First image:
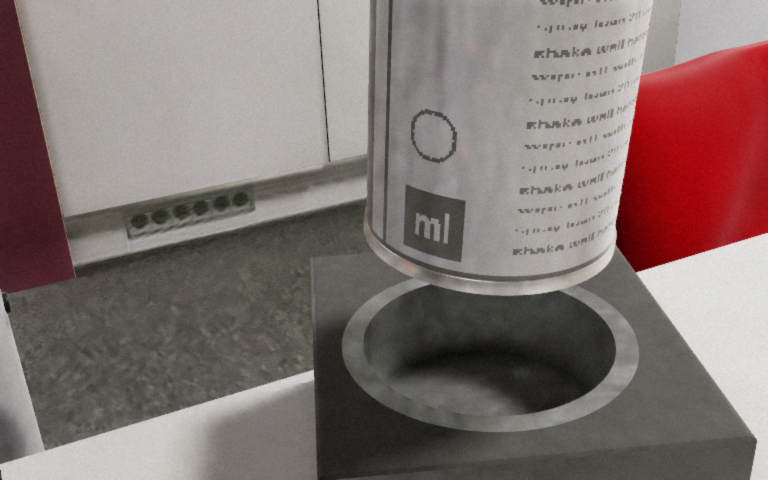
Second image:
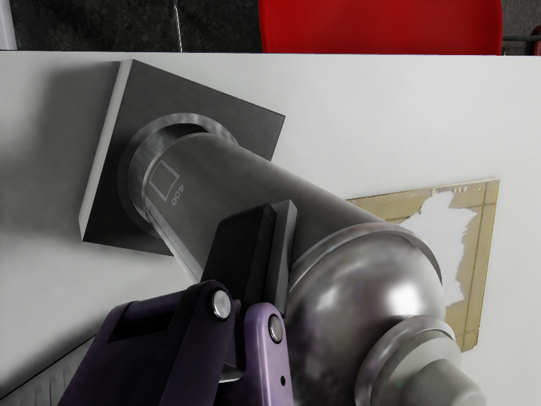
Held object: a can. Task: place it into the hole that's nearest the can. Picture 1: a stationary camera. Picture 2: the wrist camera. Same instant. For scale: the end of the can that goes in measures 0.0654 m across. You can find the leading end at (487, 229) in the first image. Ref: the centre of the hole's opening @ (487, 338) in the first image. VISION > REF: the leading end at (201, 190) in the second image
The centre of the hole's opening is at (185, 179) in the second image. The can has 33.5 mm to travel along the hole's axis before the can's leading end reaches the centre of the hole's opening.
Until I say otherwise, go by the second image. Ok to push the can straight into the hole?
Not yet. Tilt the can's back end 2.4° to the left and 3.5° toward the top of the picture, pivoting on its leading end. Then slide it straight in.
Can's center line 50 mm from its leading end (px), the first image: (504, 42)
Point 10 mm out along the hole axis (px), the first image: (488, 307)
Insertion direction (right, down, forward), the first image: [0.04, 0.89, 0.45]
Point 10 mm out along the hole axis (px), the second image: (189, 182)
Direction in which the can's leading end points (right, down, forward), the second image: [-0.46, -0.31, 0.83]
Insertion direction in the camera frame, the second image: [-0.42, -0.26, 0.87]
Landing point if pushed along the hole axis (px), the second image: (185, 178)
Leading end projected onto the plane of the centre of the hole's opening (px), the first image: (486, 336)

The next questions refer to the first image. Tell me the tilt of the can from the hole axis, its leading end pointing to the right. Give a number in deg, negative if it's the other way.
-3.9

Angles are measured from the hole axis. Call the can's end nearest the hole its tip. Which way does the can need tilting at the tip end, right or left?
Right
